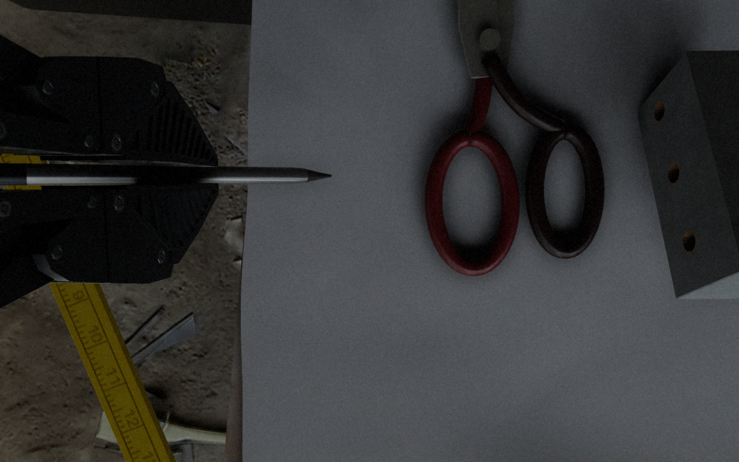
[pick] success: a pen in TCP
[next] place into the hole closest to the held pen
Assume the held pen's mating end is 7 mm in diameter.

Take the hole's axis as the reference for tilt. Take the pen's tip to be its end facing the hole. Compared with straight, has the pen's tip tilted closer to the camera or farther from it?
Farther from the camera.
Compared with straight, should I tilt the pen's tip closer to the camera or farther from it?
Closer to the camera.
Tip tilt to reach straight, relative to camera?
35.0° toward the camera.
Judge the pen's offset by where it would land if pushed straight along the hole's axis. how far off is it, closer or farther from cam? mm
farther, 3.4 mm
